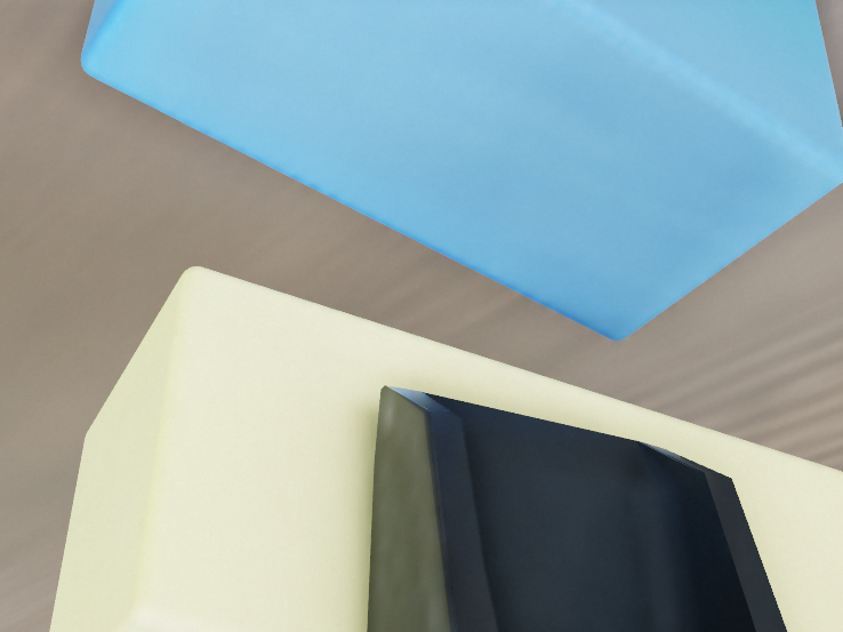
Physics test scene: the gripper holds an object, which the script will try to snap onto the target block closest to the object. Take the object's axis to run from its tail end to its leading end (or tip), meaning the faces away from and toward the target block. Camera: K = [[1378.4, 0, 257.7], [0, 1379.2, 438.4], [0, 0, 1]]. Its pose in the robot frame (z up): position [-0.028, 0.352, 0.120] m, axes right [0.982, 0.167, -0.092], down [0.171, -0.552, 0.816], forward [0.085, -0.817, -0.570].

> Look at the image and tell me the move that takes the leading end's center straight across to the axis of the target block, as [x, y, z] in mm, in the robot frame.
[-5.2, 19.9, 0.0]

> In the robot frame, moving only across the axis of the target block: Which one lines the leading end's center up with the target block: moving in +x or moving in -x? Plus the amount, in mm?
-x, 5 mm

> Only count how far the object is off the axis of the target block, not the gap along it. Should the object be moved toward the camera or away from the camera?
toward the camera

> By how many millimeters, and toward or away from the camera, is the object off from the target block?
21 mm away from the camera.

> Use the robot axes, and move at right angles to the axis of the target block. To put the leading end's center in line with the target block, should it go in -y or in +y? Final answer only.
+y

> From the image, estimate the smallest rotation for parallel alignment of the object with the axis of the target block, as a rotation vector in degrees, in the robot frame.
[-4, -1, 0]

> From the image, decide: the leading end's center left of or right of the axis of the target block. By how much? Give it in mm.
left, 1 mm

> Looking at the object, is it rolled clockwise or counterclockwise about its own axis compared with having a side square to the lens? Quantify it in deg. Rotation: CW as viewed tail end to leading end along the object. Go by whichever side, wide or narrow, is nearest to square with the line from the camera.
clockwise, 28 degrees

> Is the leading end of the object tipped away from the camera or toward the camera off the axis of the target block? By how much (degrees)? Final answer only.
toward, 4 degrees

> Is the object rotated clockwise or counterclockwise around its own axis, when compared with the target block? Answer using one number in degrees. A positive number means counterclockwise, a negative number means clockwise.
9

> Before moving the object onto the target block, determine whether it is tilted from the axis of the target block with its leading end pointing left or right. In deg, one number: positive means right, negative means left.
1

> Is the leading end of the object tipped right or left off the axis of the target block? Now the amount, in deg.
right, 1 degree
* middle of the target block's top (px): (468, 126)
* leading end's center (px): (458, 449)
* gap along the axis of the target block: 19 mm
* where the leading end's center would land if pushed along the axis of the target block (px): (460, 287)
